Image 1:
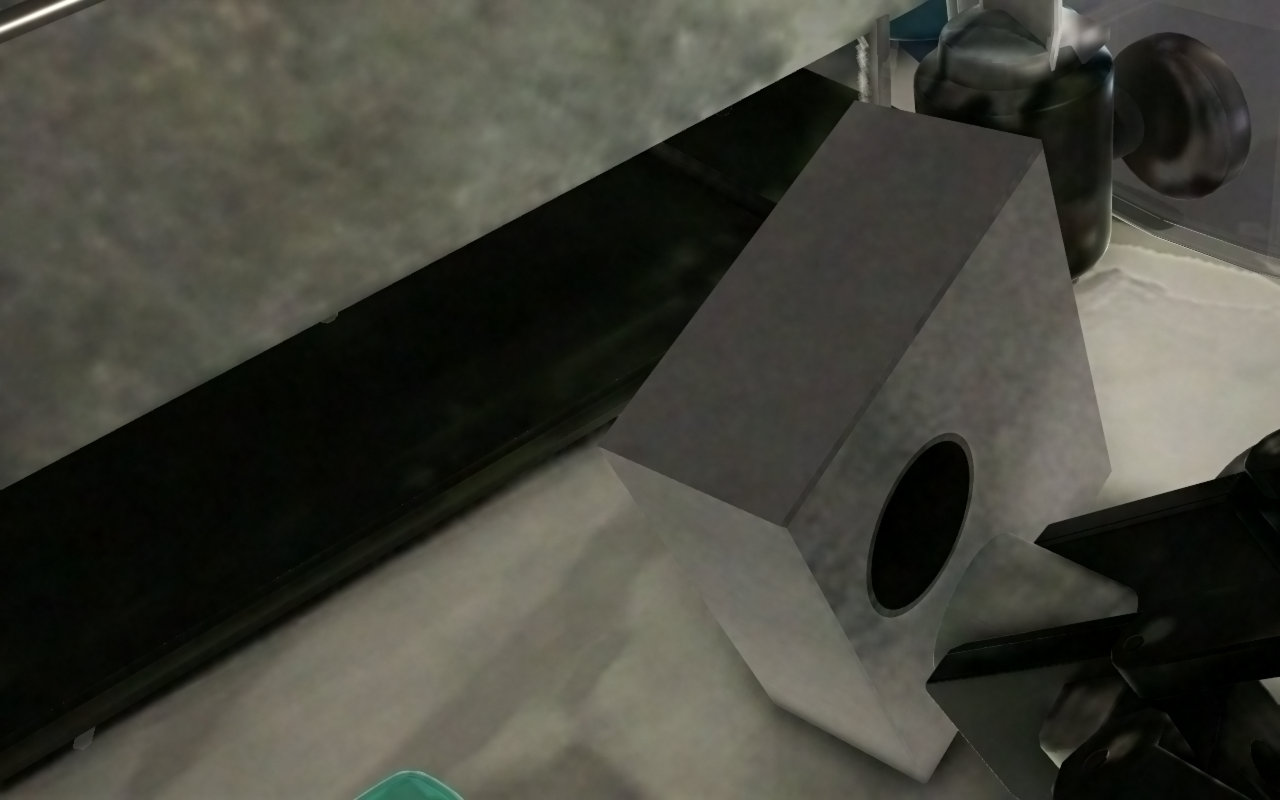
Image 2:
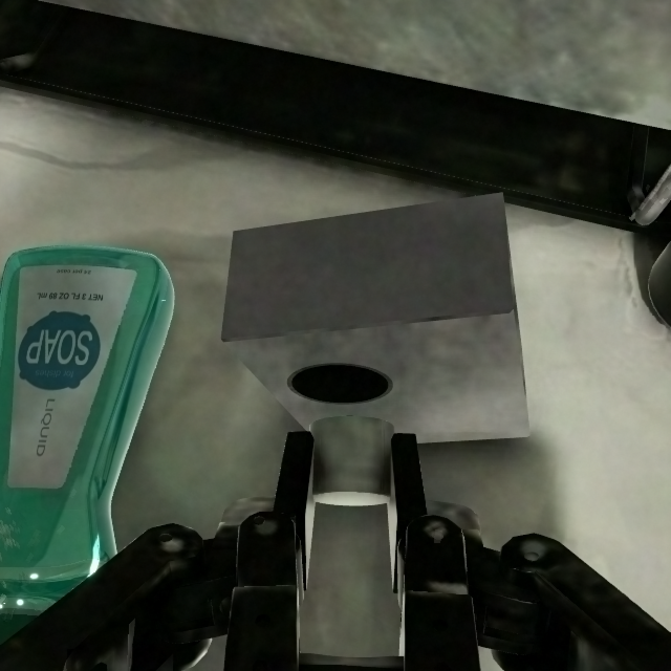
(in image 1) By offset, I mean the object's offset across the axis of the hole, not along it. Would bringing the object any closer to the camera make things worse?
No

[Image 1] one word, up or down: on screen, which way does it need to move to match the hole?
up

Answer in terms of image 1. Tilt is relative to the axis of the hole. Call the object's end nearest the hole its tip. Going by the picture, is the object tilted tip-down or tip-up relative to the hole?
tip-up

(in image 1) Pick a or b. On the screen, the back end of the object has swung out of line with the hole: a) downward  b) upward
a

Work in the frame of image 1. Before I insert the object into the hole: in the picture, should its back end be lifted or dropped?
Lifted

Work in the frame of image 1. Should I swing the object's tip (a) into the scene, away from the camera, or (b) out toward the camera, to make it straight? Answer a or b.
a
